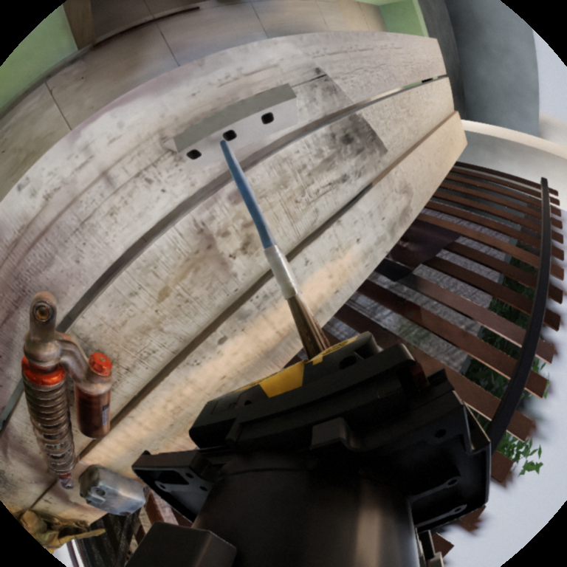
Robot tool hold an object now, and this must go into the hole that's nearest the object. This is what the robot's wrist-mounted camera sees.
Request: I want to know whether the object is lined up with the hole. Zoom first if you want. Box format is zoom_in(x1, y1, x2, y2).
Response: zoom_in(160, 90, 260, 190)
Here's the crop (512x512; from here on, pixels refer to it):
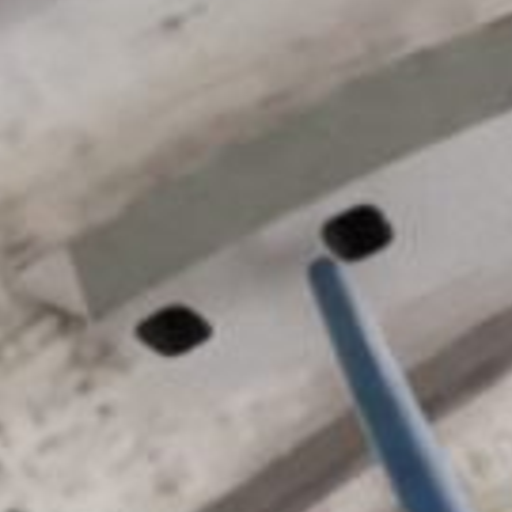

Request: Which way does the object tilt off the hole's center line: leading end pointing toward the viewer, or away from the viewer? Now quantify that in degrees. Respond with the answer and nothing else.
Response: 12 degrees away

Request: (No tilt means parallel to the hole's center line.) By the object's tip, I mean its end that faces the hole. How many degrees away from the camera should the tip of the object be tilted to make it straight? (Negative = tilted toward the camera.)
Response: -12°

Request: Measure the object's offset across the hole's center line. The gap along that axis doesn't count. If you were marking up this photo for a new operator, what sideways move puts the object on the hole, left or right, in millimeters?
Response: Right, 7.2 mm

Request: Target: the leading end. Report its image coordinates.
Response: [319, 261]

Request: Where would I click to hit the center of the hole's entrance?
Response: [357, 233]

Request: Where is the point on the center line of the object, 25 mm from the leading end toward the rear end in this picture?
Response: [370, 369]

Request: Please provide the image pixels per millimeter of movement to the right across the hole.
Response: 6.3

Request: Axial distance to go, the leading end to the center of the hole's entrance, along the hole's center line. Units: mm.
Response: 2.8 mm

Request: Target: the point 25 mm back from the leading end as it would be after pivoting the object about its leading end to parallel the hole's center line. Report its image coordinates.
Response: [374, 386]
